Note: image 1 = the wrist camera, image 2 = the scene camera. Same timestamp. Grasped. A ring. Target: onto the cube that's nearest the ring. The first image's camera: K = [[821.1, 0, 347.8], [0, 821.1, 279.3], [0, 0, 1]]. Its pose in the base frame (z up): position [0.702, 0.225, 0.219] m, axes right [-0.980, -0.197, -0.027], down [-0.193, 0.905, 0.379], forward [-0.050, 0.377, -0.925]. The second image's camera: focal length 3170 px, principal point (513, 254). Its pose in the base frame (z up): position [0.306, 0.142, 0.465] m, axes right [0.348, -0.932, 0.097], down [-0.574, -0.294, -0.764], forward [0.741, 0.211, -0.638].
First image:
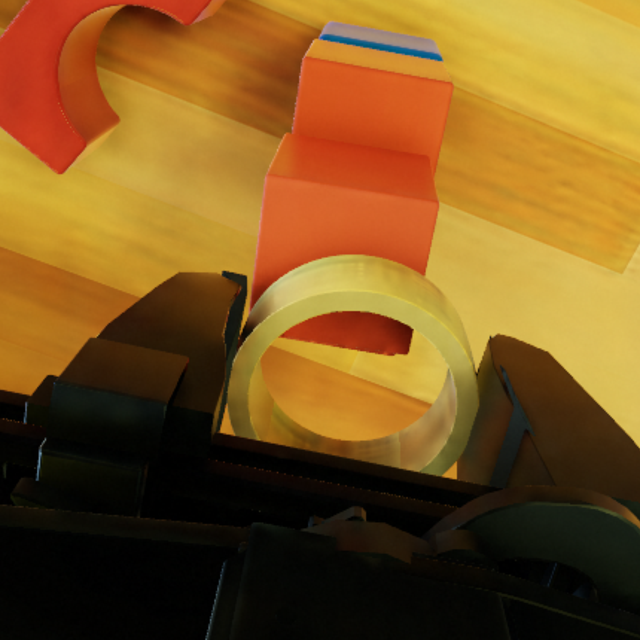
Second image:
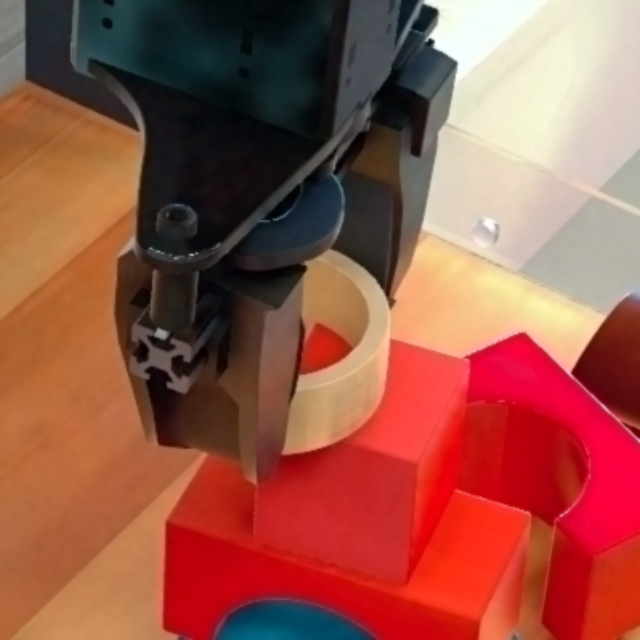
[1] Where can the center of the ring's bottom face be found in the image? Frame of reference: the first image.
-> (354, 361)
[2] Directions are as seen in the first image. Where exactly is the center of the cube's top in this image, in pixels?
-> (340, 270)
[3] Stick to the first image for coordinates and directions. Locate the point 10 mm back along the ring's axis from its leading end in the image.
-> (352, 389)
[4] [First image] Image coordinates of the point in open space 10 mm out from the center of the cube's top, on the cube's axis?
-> (337, 293)
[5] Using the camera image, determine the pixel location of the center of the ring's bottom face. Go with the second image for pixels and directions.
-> (269, 375)
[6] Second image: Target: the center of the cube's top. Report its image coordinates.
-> (366, 386)
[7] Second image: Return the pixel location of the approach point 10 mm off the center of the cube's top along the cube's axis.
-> (370, 344)
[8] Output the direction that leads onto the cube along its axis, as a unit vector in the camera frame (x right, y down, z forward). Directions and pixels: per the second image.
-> [-0.10, 0.76, 0.64]
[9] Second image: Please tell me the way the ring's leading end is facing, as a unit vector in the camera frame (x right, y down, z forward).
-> [-0.09, 0.77, 0.64]
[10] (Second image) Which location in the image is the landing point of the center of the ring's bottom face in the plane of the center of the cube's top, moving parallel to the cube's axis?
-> (269, 378)
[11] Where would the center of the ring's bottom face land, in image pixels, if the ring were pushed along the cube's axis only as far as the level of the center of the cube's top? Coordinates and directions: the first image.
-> (354, 359)
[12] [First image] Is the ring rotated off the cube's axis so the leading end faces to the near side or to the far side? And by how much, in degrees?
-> 1 deg to the near side
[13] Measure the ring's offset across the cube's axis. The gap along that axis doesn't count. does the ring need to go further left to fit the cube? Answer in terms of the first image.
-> yes
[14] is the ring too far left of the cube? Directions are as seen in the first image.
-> no
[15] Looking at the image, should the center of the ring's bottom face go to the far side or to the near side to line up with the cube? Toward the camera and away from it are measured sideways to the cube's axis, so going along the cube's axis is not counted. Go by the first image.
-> near side
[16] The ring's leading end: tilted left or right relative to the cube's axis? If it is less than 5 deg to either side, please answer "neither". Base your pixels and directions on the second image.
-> neither
